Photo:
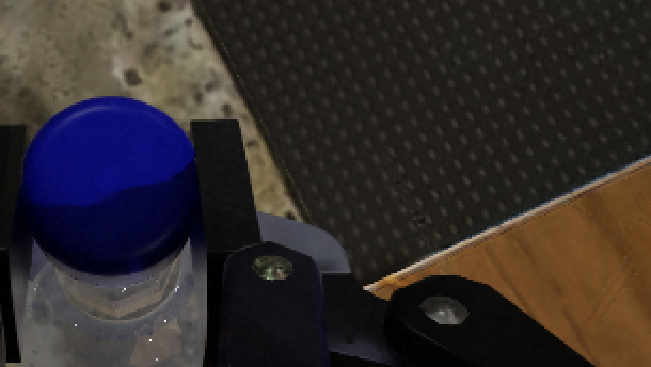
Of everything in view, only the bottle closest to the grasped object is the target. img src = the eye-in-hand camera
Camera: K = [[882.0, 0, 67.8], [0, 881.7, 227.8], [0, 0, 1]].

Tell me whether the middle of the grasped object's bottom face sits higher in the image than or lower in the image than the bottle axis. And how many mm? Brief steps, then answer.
Leading end at (111, 206), bottle at (115, 245)
Gap along the axis ≈ 7.5 mm
Pushed straight on, it lands at (113, 214)
Its miss has a component of 30.3 px toward the top of the picture
Scale that way ≈ 5.33 px/mm
Offset = 30.3 / 5.33 = 5.7 mm
Answer: 5.7 mm higher
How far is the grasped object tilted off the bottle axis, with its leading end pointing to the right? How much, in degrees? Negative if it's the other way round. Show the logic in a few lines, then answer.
Leading end at (111, 206)
20 mm back along its center line: (109, 180)
If it were straight, that would be at (106, 180)
The difference has a component of 3.1 px to the right
At about 6.47 px/mm, that's 3.1 / 6.47 = 0.5 mm
Its rear end leans asin(0.5 / 20) = 1° that way, so its leading end points to the left
Answer: -1
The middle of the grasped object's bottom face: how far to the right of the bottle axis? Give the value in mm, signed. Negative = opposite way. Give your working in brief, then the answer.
Leading end at (111, 206), bottle at (115, 245)
Gap along the axis ≈ 7.5 mm
Pushed straight on, it lands at (113, 214)
Its miss has a component of 2.0 px to the left
Scale that way ≈ 5.42 px/mm
Offset = 2.0 / 5.42 = 0.4 mm
Answer: -0.4
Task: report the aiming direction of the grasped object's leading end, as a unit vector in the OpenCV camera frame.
[0.06, 0.18, 0.98]
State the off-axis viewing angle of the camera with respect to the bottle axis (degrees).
9
